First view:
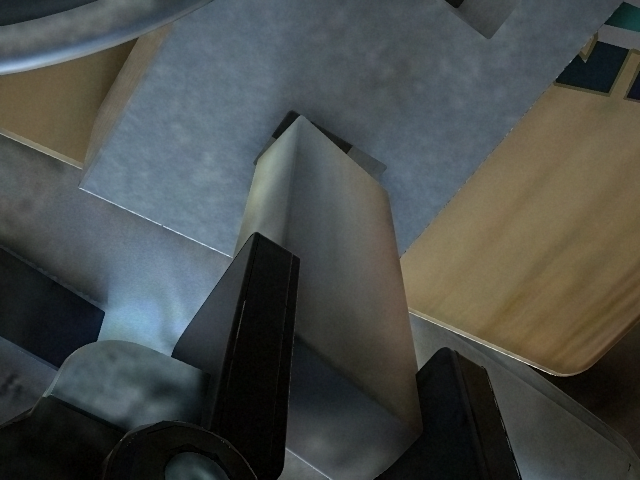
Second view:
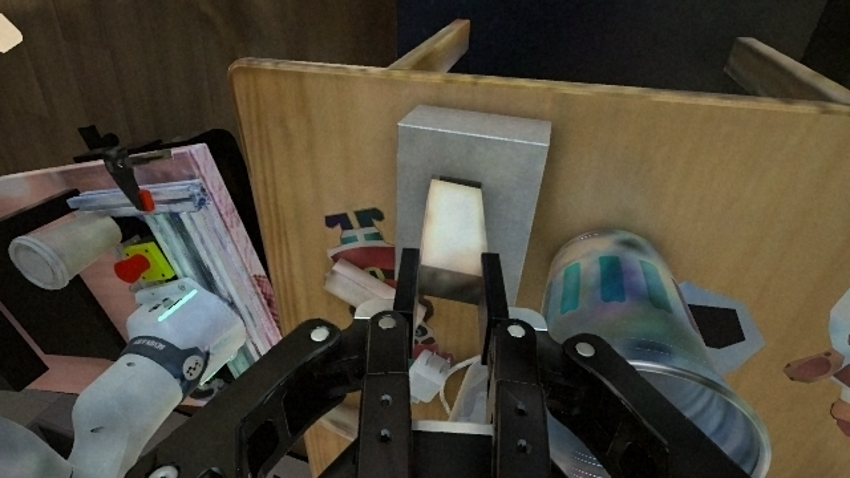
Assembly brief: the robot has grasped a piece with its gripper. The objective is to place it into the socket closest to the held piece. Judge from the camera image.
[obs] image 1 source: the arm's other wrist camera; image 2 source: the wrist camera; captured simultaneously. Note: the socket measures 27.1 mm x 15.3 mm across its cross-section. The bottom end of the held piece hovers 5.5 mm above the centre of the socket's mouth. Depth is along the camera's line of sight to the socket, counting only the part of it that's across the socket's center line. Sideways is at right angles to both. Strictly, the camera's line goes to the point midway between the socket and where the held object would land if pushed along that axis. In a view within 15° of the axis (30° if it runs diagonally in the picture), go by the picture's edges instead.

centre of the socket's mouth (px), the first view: (321, 165)
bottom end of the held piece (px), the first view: (323, 176)
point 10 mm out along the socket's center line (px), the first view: (328, 187)
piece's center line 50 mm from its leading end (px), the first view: (319, 301)
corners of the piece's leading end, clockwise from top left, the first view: (301, 113), (389, 191), (344, 234), (256, 159)
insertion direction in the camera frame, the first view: [-0.15, -0.56, 0.81]
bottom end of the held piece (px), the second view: (453, 195)
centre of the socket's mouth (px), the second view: (454, 191)
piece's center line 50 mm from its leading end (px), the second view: (452, 248)
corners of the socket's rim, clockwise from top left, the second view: (431, 173), (481, 182), (478, 208), (429, 199)
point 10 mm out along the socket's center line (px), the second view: (450, 199)
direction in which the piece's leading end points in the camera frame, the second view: [0.07, -0.53, 0.85]
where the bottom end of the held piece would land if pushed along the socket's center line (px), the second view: (455, 191)
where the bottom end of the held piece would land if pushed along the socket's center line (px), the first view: (319, 164)

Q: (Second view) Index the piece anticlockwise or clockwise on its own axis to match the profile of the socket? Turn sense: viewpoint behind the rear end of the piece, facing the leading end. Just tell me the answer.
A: anticlockwise

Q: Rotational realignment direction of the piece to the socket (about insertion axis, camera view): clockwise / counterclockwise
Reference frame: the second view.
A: counterclockwise

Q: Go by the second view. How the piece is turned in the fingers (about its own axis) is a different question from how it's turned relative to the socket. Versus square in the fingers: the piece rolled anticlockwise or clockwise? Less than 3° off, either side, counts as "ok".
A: clockwise

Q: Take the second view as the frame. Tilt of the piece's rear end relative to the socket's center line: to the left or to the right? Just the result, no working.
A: right

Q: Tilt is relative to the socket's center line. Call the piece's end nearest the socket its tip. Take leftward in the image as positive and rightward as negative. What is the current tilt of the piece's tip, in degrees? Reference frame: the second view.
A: 11°

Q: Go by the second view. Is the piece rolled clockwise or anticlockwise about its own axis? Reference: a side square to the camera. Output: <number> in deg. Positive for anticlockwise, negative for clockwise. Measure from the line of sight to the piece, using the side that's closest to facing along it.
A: -12
